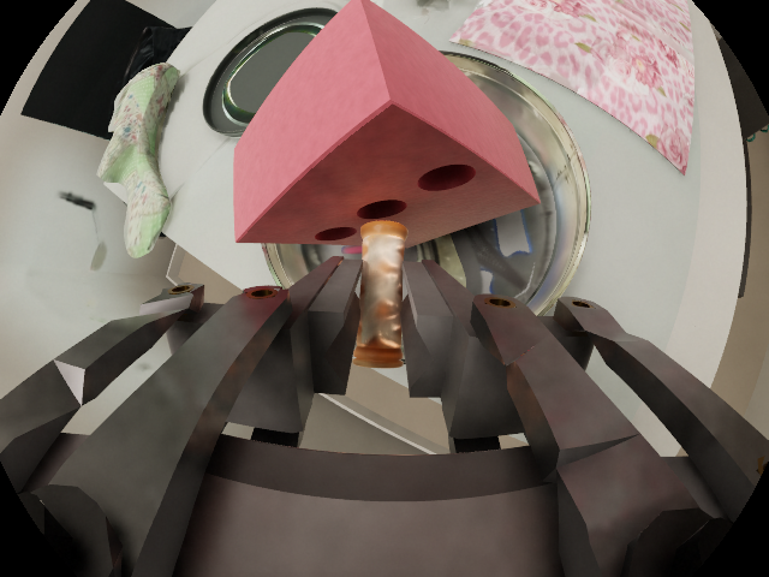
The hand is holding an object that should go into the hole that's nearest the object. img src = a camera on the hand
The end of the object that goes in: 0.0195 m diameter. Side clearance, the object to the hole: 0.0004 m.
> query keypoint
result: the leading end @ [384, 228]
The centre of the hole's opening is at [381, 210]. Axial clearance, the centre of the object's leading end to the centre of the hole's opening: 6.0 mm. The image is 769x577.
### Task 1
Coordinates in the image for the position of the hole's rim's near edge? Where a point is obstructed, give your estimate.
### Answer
[380, 201]
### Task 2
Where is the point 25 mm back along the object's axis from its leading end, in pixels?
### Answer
[381, 288]
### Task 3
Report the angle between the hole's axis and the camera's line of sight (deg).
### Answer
70°
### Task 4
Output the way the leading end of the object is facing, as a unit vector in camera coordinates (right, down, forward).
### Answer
[0.05, -0.99, 0.15]
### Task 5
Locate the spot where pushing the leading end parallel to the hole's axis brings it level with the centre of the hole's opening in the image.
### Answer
[381, 215]
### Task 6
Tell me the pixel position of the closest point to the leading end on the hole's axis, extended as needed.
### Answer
[384, 224]
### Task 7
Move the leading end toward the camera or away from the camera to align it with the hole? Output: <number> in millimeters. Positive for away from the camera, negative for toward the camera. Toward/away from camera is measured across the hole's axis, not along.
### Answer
-6
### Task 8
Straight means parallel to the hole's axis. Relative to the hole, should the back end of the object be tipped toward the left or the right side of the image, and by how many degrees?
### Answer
Toward the right side, 12 degrees
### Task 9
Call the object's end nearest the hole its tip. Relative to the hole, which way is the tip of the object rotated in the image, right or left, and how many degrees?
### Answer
Right, 12 degrees
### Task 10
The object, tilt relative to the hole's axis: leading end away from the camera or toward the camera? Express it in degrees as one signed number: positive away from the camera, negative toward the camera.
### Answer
5
